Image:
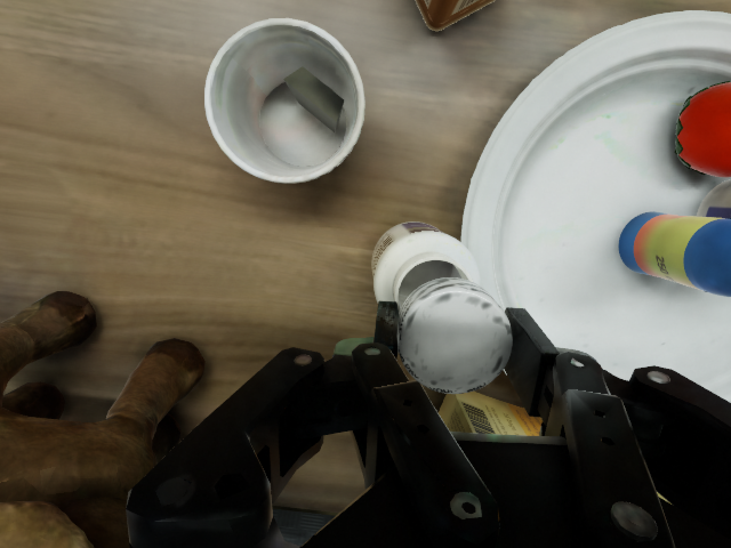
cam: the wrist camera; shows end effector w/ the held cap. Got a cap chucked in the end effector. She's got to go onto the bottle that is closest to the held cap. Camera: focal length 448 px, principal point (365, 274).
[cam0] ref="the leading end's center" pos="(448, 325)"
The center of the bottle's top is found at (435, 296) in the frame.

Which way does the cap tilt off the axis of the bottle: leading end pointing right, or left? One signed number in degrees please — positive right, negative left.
2.8
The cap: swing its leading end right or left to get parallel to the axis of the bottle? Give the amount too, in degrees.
Left, 2.8°
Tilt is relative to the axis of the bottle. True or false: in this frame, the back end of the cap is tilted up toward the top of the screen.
False
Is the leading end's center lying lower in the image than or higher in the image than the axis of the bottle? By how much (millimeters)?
Lower, 10.0 mm
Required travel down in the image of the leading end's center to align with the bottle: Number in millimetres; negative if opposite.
-10.0
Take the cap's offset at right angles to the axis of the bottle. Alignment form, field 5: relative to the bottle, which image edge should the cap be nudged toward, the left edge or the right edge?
Left edge
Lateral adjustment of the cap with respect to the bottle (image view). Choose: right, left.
Left
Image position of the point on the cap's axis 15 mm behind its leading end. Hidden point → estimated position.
(454, 340)
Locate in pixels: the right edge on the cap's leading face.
(500, 326)
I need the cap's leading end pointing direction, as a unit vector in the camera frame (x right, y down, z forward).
[0.05, -0.23, 0.97]
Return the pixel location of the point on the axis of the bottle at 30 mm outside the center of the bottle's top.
(449, 319)
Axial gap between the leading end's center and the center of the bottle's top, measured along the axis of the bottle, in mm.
5.4 mm
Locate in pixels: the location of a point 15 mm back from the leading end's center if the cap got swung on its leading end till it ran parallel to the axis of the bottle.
(456, 338)
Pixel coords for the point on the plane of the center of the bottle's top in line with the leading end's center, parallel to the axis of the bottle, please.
(445, 321)
